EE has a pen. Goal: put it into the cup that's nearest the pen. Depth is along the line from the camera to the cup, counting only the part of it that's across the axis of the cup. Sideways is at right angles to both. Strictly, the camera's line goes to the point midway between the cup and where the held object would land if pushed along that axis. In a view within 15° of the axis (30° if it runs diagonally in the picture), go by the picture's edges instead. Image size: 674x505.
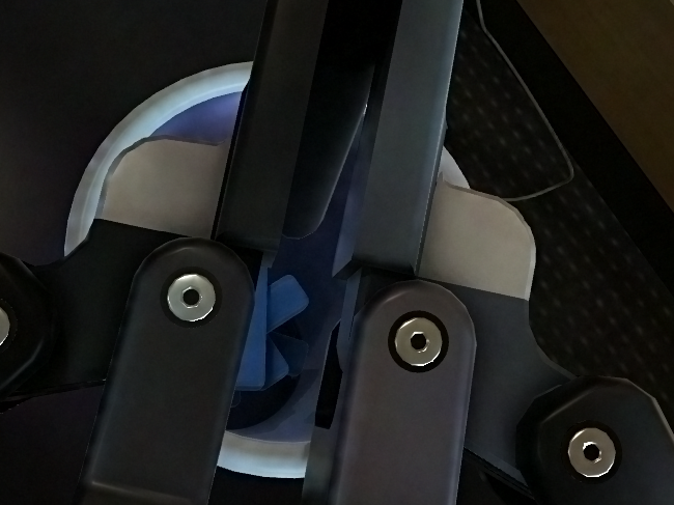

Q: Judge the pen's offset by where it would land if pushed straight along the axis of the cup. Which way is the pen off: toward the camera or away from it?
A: Away from the camera, 3.4 mm.
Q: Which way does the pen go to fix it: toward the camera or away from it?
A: Toward the camera, 3.4 mm.
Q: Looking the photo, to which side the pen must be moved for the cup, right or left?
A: Right
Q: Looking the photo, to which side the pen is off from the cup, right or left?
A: Left
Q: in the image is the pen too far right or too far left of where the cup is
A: too far left
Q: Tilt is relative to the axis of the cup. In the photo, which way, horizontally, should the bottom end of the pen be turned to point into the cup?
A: Left
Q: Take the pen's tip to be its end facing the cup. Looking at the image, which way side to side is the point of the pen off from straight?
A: Right
